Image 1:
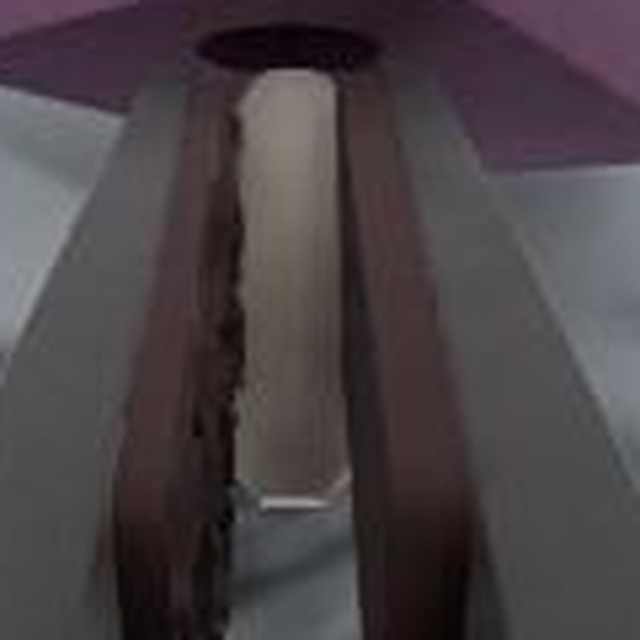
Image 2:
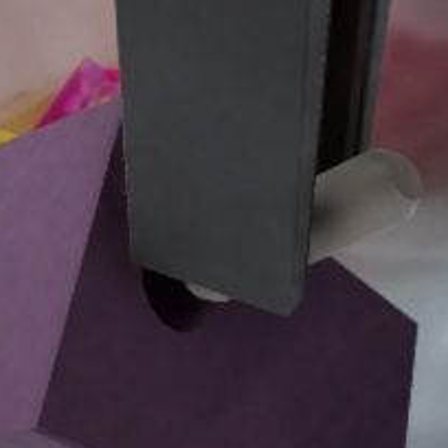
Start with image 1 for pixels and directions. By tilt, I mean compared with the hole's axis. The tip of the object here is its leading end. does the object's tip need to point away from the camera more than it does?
no
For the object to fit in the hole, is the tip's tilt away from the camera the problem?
Yes
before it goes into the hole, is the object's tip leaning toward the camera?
no
